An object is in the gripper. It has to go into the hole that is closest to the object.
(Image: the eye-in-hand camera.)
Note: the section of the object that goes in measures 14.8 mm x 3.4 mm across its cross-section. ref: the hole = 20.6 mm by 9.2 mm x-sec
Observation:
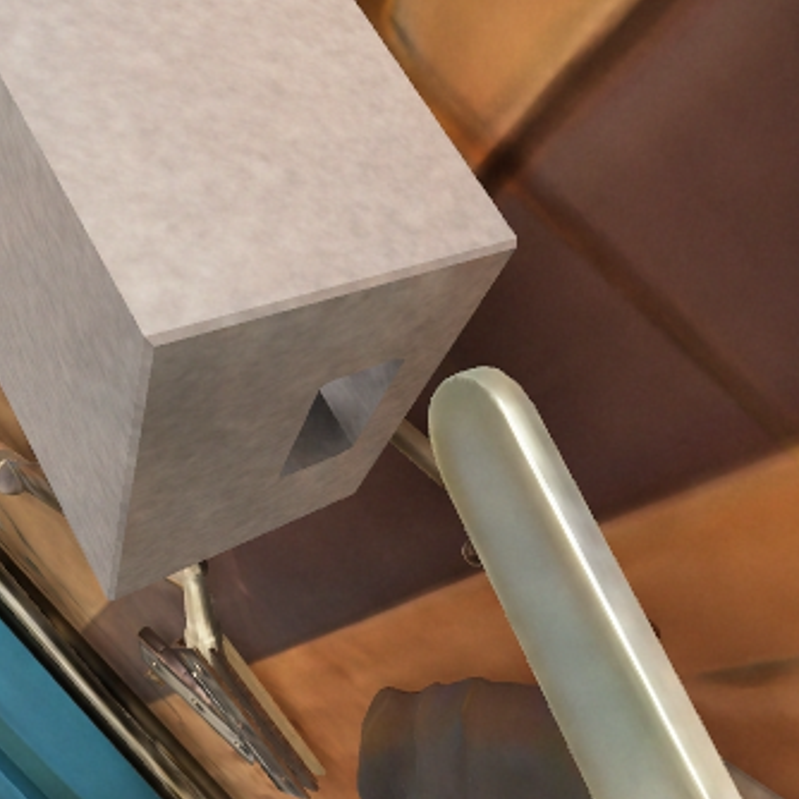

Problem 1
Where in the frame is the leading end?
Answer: (453, 378)
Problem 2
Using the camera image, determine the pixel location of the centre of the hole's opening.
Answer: (338, 421)
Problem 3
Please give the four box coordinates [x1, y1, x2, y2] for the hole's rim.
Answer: [276, 354, 407, 480]
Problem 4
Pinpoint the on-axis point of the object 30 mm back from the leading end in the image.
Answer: (617, 707)
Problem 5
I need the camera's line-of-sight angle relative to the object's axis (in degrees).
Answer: 75°
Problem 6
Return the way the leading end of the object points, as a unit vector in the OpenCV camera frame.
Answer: [-0.46, -0.87, 0.18]
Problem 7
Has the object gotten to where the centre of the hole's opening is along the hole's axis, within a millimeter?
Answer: no
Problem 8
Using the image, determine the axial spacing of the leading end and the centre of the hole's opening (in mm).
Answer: 7 mm
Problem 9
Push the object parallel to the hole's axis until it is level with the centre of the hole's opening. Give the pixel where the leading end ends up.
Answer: (413, 316)
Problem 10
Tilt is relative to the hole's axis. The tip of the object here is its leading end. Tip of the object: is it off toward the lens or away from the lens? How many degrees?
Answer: Toward the lens, 2°
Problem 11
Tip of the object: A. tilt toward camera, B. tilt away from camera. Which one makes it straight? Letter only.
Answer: B
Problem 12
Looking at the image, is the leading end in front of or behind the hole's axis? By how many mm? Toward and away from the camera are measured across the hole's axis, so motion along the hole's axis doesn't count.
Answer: in front, 14 mm
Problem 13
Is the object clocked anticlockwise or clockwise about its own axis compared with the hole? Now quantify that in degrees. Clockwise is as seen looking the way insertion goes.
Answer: 0°
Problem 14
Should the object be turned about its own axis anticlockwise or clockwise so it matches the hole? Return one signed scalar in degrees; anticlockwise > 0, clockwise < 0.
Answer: 0
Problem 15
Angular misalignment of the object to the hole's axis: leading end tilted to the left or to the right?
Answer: right
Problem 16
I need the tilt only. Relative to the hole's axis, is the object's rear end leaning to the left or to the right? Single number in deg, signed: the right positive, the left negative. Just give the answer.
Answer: -5
